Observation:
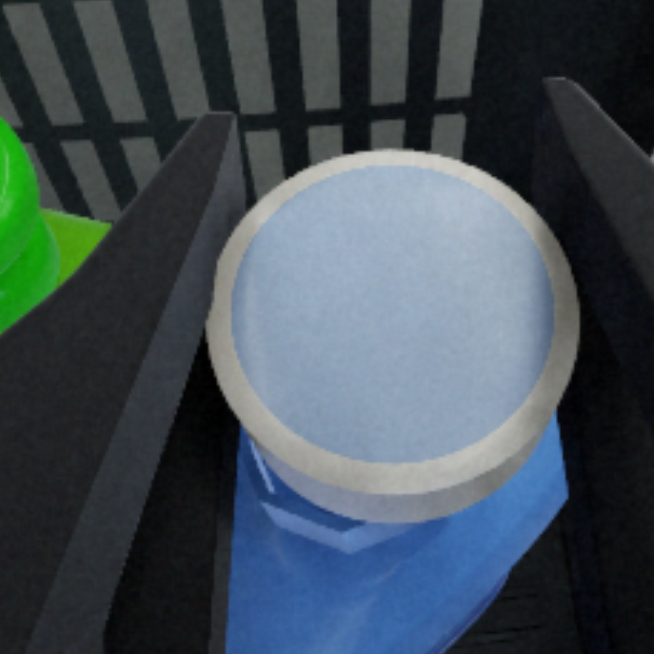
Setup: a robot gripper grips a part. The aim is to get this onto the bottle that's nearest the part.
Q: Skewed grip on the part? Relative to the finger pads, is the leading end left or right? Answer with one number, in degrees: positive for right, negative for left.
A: 1
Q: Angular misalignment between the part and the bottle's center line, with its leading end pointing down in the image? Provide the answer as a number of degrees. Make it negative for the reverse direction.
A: -2
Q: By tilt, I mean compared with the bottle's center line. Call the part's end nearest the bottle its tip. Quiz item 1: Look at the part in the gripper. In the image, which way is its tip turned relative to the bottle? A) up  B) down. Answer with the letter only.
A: A
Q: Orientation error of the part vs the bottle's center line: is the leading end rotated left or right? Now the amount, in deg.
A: 0 degrees
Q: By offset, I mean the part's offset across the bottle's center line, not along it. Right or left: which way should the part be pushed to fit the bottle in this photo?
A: It should be pushed to the left.
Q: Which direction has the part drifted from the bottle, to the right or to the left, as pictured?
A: It has drifted to the right.
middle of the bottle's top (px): (340, 426)
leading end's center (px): (395, 374)
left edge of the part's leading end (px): (237, 368)
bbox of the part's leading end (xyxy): [238, 232, 553, 524]
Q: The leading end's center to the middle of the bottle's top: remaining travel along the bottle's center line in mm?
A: Hard to tell when looking along the axis: about 17 to 32 mm. A side view would help.
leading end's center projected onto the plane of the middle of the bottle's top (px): (398, 423)
